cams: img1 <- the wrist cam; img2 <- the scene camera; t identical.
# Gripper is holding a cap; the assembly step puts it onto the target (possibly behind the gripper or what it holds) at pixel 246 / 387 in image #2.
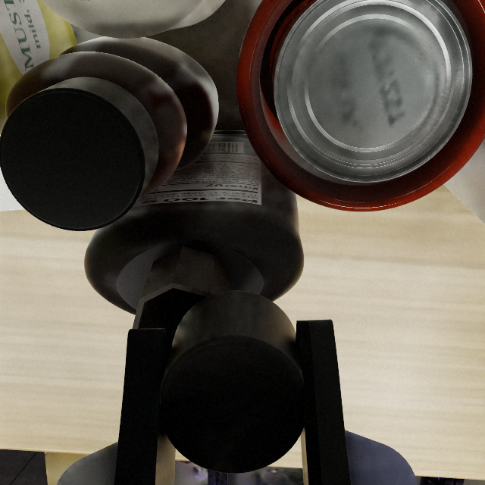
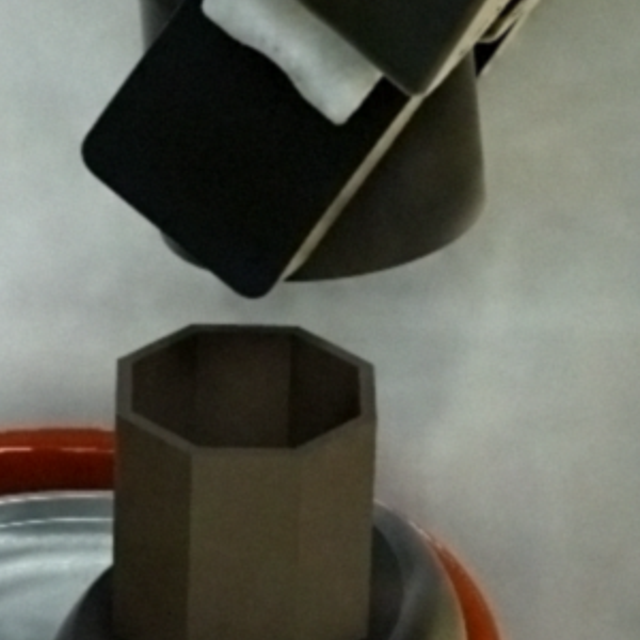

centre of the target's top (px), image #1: x=180, y=326
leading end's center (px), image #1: x=235, y=350
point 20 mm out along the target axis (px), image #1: x=170, y=372
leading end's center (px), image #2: x=323, y=214
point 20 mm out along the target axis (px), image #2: x=251, y=193
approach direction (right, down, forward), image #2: [-0.02, 0.88, 0.47]
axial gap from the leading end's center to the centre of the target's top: 11 mm
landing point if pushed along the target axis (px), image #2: x=319, y=319
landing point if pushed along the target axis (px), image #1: x=236, y=326

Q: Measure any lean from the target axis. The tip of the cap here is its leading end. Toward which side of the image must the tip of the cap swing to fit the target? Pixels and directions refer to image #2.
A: Left

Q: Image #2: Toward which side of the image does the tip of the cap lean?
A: Right

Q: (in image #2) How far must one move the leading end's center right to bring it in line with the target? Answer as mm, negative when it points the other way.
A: -7

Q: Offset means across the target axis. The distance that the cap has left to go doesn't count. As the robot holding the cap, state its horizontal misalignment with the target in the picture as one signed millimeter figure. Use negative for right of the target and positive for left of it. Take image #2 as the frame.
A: -7 mm

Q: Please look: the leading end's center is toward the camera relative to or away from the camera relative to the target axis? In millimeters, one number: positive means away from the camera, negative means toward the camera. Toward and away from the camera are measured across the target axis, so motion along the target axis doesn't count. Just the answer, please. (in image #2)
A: 13

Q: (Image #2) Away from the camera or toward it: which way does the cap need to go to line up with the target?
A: toward

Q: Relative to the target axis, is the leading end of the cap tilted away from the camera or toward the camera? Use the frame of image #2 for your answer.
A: toward

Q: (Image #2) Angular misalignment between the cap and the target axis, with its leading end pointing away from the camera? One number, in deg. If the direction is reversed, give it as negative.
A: -5

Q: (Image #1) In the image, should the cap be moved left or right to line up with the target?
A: Left

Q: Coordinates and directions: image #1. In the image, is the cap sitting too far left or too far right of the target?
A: Right
